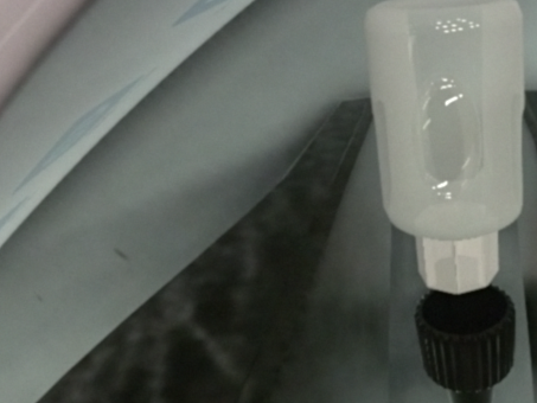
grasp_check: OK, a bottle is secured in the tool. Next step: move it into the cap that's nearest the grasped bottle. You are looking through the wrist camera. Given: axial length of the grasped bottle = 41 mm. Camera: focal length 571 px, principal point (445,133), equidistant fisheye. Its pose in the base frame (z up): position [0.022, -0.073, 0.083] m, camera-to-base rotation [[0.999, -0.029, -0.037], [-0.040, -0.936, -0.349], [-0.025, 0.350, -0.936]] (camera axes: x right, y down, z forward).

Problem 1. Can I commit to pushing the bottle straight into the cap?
Yes. It's lined up and straight, so guide it straight in.

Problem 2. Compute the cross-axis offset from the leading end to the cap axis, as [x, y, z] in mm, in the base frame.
[0.4, 0.0, 0.4]

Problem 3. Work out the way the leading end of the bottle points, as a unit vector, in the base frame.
[0.02, -1.00, 0.02]

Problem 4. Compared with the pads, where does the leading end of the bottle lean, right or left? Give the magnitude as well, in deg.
0°

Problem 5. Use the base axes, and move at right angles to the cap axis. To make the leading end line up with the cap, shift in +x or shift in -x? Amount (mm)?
+x, 0.4 mm

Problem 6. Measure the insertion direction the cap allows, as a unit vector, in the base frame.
[0.04, -1.00, 0.00]
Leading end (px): (458,270)
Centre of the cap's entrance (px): (464,307)
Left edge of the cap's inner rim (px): (421,310)
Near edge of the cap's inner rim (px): (466,334)
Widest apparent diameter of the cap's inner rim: 86 px
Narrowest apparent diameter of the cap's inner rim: 52 px
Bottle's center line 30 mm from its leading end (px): (446,80)
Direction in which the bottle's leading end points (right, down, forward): [0.06, 0.94, 0.33]
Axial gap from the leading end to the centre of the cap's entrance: 6.9 mm
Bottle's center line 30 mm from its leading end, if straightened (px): (442,81)
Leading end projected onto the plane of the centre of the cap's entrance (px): (461,306)
